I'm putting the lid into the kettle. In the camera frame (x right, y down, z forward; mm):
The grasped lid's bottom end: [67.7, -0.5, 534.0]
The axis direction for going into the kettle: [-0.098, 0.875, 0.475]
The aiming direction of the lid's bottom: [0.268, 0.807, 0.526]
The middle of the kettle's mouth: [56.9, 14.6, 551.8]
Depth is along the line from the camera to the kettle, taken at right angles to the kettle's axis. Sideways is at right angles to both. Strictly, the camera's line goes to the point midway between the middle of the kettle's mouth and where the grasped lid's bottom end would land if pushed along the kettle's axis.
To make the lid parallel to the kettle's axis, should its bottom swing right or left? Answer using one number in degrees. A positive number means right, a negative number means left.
-19.9

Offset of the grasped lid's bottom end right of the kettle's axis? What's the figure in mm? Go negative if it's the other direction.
+10.0

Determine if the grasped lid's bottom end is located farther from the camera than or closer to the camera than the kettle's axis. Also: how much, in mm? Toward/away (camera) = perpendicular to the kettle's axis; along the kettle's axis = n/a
6.7 mm closer

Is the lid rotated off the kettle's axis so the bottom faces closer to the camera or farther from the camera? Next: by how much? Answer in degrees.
8.7 degrees farther
